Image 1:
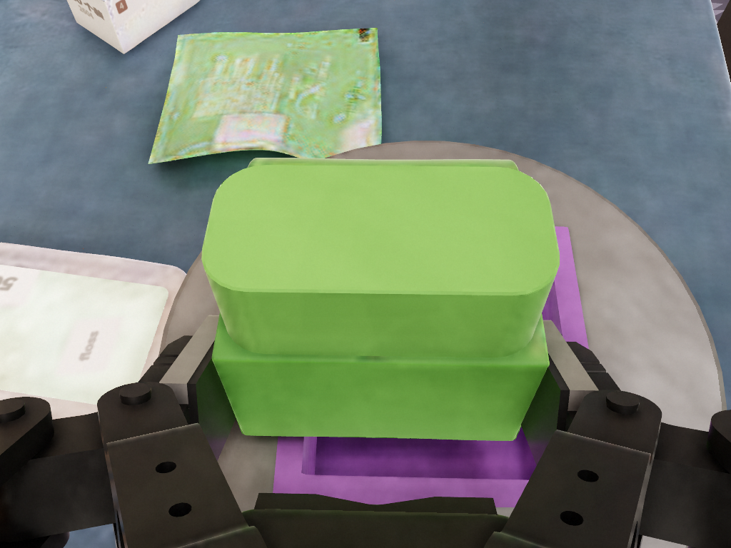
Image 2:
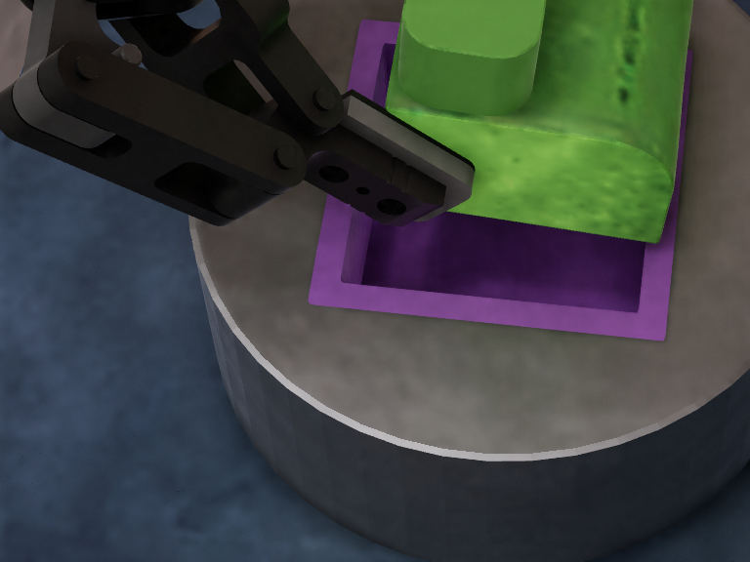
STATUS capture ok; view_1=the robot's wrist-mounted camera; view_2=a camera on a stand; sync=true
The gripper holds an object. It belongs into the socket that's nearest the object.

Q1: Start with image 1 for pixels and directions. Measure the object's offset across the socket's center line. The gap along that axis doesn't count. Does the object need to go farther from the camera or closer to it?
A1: Closer to the camera, by 3.4 mm.
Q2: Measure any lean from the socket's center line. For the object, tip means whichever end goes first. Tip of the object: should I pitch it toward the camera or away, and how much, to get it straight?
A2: Away, 5°
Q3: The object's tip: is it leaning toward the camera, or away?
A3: toward
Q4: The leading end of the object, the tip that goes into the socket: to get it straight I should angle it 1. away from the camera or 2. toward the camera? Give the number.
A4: 1
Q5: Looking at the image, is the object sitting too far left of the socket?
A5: Yes
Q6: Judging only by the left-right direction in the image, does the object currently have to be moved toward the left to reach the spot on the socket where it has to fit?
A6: No
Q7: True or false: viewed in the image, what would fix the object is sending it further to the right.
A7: True
